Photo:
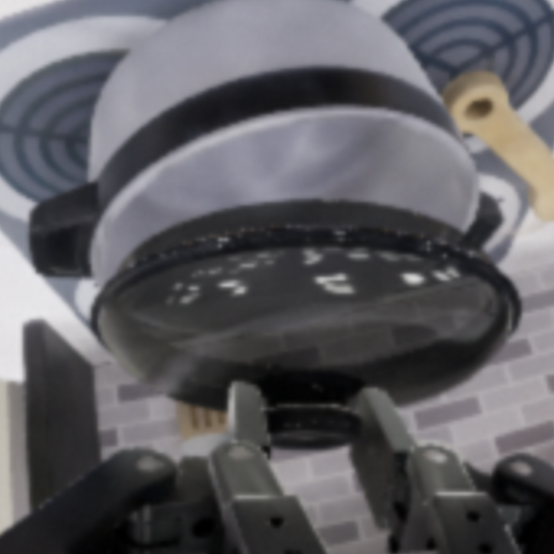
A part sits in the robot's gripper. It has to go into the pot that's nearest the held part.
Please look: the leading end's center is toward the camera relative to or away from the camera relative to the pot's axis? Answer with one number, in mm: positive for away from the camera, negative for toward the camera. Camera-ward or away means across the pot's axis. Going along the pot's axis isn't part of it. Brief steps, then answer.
Leading end at (305, 306), pot at (292, 252)
Gap along the axis ≈ 21.9 mm
Pushed straight in, it lands at (289, 241)
Its miss has a component of 10.7 px toward the camera
Scale that way ≈ 1.61 px/mm
Offset = 10.7 / 1.61 = 6.6 mm
Answer: -6.6
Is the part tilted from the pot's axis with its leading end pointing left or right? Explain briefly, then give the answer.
Leading end at (305, 306)
30 mm back along its center line: (306, 408)
If it were straight, that would be at (328, 405)
The difference has a component of 22.0 px left
At about 3.72 px/mm, that's 22.0 / 3.72 = 5.9 mm
Its rear end leans asin(5.9 / 30) = 11° that way, so its leading end points right
Answer: Right
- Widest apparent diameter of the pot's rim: 378 px
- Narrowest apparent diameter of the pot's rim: 196 px
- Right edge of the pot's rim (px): (471, 207)
